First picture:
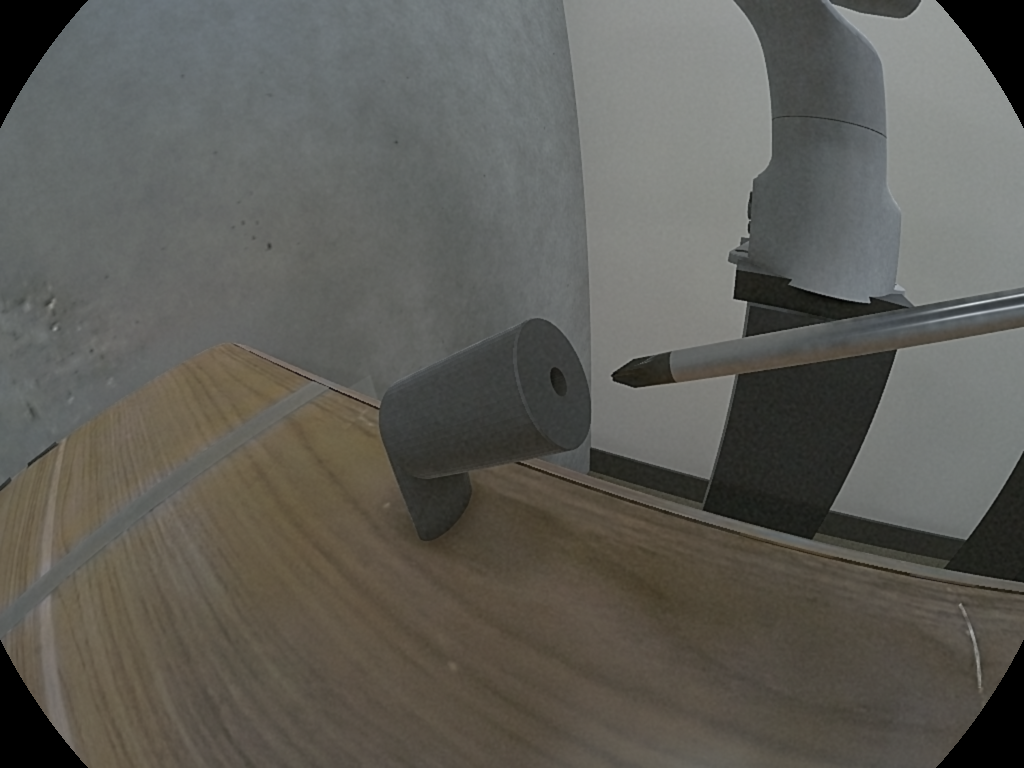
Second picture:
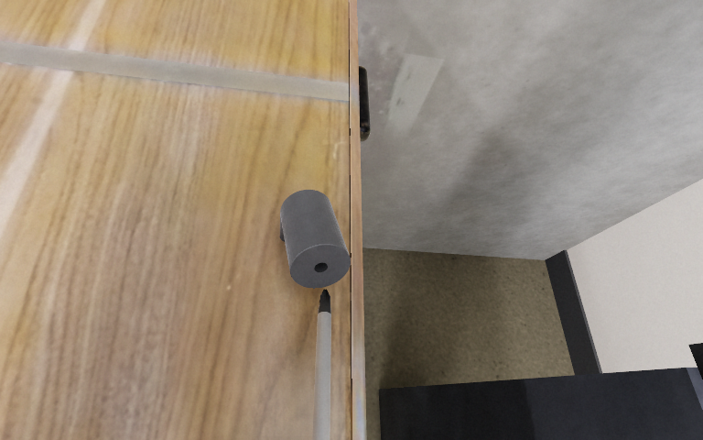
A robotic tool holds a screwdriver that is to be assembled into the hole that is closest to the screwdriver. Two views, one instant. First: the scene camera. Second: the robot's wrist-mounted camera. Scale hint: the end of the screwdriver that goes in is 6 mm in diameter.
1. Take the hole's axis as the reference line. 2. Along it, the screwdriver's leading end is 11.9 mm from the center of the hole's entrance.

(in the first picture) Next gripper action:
Swing the screwdriver's back end 7 degrees toward the top of the picture and 10 degrees away from the viewer, pivoting on its leading end. Shift the screwdriver 2.5 mm toward the top of the picture and 0.8 mm toward the viewer. Then guide it straight in.
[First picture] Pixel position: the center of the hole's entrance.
(558, 381)
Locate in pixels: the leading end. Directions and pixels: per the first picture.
(612, 376)
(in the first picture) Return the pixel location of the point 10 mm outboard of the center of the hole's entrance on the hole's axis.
(599, 368)
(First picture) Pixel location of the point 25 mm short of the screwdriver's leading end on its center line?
(731, 357)
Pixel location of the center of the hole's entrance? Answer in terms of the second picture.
(321, 267)
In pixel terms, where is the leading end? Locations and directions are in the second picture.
(325, 289)
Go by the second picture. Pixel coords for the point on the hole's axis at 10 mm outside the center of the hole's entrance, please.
(325, 282)
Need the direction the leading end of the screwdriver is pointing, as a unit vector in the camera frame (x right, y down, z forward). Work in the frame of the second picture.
[-0.03, -0.66, 0.75]
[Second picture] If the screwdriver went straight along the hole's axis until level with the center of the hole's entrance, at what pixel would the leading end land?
(320, 271)
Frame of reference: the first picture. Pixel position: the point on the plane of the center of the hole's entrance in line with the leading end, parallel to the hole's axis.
(563, 392)
